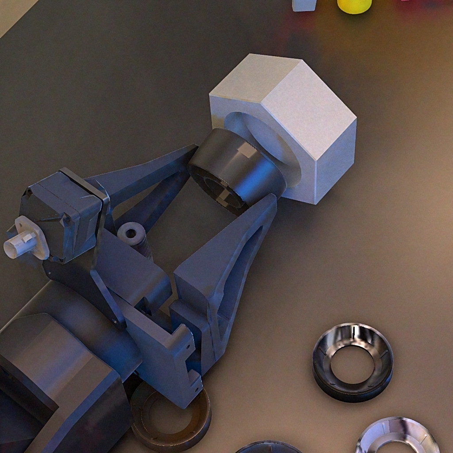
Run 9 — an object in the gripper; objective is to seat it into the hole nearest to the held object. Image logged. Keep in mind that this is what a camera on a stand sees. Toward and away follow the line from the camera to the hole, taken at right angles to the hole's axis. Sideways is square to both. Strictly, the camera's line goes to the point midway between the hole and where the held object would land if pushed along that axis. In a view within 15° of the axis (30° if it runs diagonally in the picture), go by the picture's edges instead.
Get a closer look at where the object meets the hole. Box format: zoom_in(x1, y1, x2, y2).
zoom_in(210, 70, 350, 210)
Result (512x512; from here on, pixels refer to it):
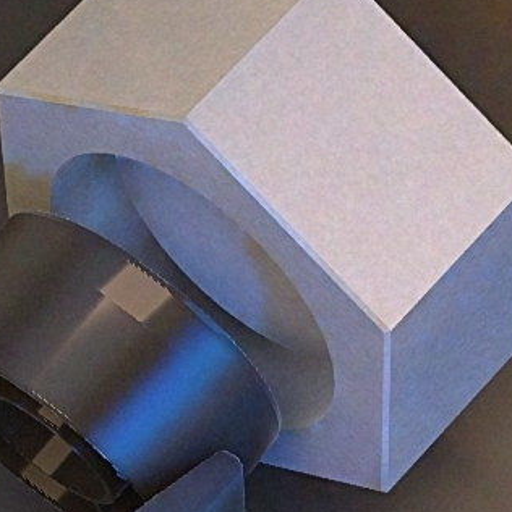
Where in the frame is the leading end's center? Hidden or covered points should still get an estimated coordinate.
[146, 323]
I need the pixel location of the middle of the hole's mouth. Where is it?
[190, 293]
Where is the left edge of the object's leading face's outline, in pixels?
[12, 212]
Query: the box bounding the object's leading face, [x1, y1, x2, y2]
[10, 206, 284, 437]
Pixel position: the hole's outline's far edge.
[136, 349]
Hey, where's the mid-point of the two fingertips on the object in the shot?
[93, 387]
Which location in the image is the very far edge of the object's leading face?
[113, 354]
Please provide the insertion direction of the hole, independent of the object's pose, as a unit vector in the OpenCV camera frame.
[0.63, -0.67, 0.38]
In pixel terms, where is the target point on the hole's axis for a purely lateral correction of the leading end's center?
[166, 318]
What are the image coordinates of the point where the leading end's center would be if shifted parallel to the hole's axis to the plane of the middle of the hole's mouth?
[170, 299]
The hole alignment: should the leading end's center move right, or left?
right
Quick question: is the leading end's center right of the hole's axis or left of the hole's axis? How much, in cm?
left, 0.1 cm
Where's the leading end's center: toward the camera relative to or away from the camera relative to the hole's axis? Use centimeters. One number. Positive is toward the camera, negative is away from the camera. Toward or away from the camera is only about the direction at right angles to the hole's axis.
-0.5
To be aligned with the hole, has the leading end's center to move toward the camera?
yes
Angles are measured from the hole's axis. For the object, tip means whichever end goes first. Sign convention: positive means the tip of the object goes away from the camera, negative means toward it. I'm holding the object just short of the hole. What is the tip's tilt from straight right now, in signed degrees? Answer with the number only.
-10
